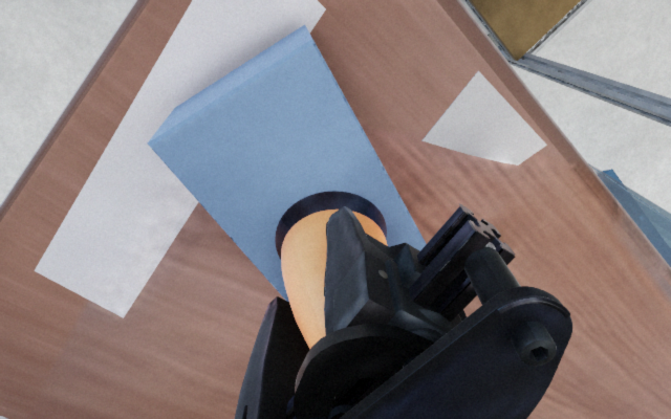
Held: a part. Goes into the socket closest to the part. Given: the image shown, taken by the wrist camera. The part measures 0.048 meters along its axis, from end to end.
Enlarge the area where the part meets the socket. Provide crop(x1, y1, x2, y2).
crop(230, 150, 420, 340)
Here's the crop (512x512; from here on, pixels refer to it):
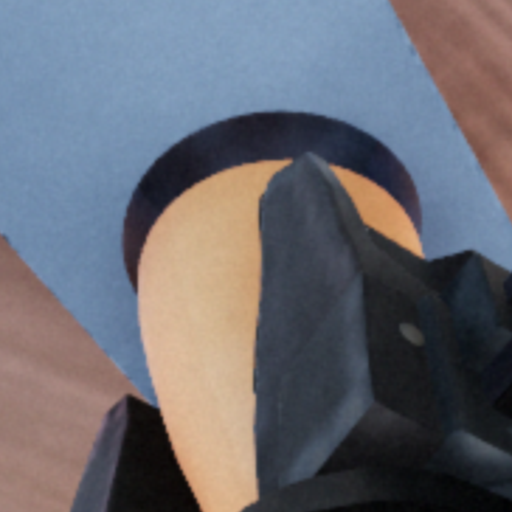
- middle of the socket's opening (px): (274, 241)
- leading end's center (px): (280, 273)
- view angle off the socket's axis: 35°
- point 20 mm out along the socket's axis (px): (293, 340)
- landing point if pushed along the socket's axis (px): (278, 265)
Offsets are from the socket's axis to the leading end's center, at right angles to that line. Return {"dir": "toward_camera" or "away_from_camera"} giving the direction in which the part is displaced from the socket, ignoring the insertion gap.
{"dir": "away_from_camera"}
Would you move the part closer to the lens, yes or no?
Yes
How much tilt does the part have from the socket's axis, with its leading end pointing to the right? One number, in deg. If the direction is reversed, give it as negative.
1
